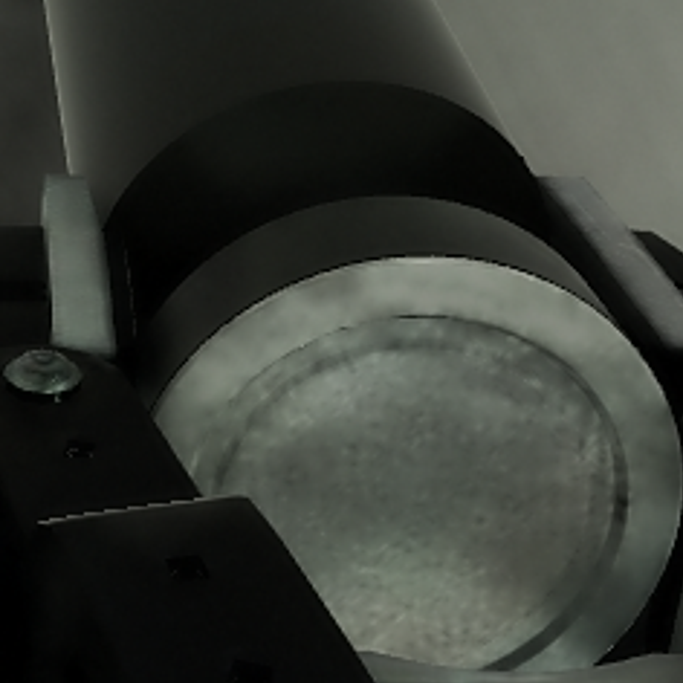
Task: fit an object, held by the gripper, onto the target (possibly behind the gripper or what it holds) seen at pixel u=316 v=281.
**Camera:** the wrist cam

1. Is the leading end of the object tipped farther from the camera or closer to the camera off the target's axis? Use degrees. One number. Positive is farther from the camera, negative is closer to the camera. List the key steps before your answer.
Leading end at [369, 434]
10 mm back along its center line: [393, 497]
If it were straight, that would be at [396, 520]
The difference has a component of 21.0 px closer to the camera
At about 9.7 px/mm, that's 21.0 / 9.7 = 2.2 mm
Its back end leans asin(2.2 / 10) = 13° that way, so its leading end points farther from the camera
So: 13
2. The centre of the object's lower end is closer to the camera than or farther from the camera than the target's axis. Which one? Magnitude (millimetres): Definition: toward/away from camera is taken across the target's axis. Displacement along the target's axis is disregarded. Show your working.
Leading end at [369, 434], target at [316, 281]
Gap along the axis ≈ 18.6 mm
Pushed straight on, it lands at [325, 298]
Its miss has a component of 19.3 px farther from the camera
Scale that way ≈ 9.02 px/mm
Offset = 19.3 / 9.02 = 2.1 mm
So: Farther, 2.1 mm
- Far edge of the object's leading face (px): [436, 639]
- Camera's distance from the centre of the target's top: 15.6 cm
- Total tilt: 13°
